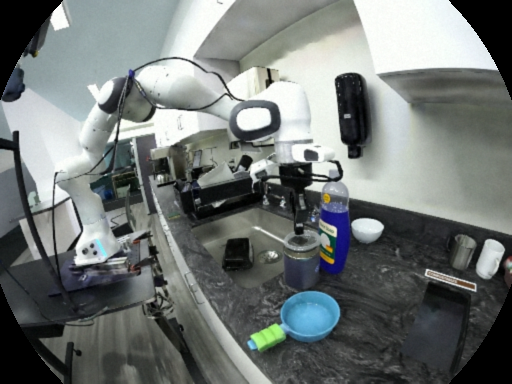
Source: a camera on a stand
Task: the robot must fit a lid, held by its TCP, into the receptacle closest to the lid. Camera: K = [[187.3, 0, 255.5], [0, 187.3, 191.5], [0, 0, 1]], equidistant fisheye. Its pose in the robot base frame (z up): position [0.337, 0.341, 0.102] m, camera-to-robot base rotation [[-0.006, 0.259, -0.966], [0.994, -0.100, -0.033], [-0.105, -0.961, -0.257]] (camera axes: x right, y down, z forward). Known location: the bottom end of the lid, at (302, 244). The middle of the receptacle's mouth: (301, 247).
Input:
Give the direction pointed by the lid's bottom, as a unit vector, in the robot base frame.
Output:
[0.02, 0.06, -1.00]
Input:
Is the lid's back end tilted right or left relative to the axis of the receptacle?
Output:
Left
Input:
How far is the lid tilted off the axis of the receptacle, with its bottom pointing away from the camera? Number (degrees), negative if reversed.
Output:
-1
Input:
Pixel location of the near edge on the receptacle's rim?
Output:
(301, 257)
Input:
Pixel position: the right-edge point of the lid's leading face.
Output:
(318, 243)
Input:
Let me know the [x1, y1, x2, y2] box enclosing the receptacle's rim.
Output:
[284, 238, 319, 257]
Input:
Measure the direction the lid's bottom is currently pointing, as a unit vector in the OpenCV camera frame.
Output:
[0.16, 0.96, 0.23]
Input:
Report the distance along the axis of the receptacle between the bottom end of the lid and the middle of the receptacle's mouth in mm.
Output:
Unclear at this size: probably 0 to 26 mm. A closer look would help.
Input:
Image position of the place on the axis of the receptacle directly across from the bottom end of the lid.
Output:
(301, 246)
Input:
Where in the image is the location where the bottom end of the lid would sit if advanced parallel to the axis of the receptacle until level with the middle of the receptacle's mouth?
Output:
(302, 246)
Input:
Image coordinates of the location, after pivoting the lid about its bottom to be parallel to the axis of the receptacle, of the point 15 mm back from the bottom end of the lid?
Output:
(302, 239)
